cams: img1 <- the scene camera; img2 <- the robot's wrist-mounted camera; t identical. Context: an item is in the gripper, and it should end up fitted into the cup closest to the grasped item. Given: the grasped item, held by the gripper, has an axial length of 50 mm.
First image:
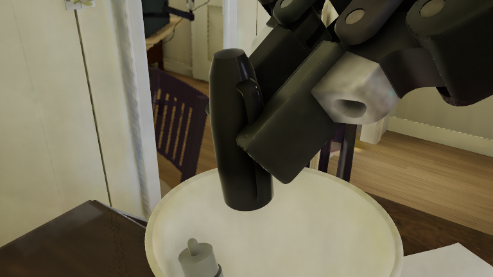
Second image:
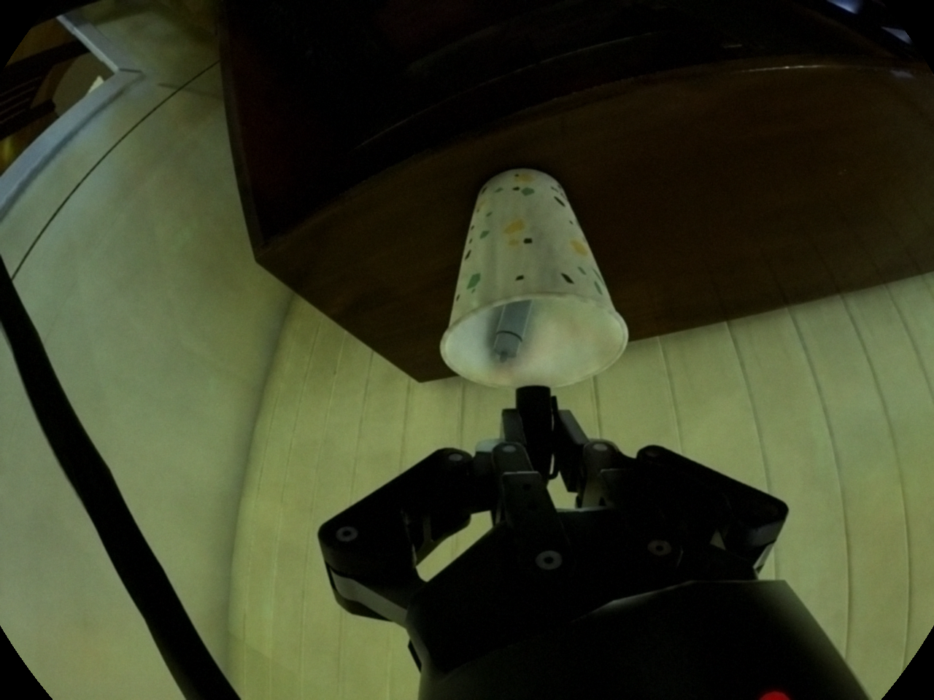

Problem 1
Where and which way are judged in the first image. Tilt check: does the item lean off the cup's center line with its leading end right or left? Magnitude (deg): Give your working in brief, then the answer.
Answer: Leading end at x=248, y=194
30 mm back along its center line: x=237, y=115
If it were straight, that would be at x=249, y=111
The difference has a component of 11.1 px left
At about 3.35 px/mm, that's 11.1 / 3.35 = 3.3 mm
Its rear end leans asin(3.3 / 30) = 6° that way, so its leading end points right
So: 6 deg right
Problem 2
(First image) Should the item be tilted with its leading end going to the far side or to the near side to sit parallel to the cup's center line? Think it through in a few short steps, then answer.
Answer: Leading end at x=248, y=194
30 mm back along its center line: x=237, y=115
If it were straight, that would be at x=249, y=111
The difference has a component of 3.5 px to the near side
At about 1.28 px/mm, that's 3.5 / 1.28 = 2.7 mm
Its rear end leans asin(2.7 / 30) = 5° that way, so its leading end points to the far side
So: Near side
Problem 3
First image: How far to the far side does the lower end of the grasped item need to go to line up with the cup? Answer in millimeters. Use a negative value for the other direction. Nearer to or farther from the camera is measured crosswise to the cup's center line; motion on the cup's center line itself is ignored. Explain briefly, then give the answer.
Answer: The first image: leading end at x=248, y=194, cup at x=271, y=222
The second image: leading end at x=533, y=390, cup at x=534, y=352
Let g be the gap along the axis, d the offset away from the first image's camera, and s the offset to the right in the first image
s ≈ -8.1 mm
In the first image it looks 8.8 mm out along the axis: 0.79 g + 0.62 d + 0.02 s = 8.8
In the second image it looks 18.0 mm out along the axis: 0.87 g - 0.31 d - 0.38 s = 18.0
Solving: g = 15.3 mm, d = -5.1 mm
So: +5.1
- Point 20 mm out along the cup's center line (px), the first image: x=273, y=175
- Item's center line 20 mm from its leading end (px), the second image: x=534, y=431
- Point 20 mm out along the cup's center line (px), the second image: x=535, y=391
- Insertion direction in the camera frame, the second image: [0.04, -0.87, 0.50]
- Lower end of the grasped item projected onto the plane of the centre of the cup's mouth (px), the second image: x=531, y=361
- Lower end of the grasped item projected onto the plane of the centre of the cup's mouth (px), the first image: x=248, y=230
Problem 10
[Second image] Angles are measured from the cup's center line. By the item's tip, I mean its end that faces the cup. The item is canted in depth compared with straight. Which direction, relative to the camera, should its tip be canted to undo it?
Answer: Away from the camera
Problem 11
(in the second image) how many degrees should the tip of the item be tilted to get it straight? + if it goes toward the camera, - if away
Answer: -8°
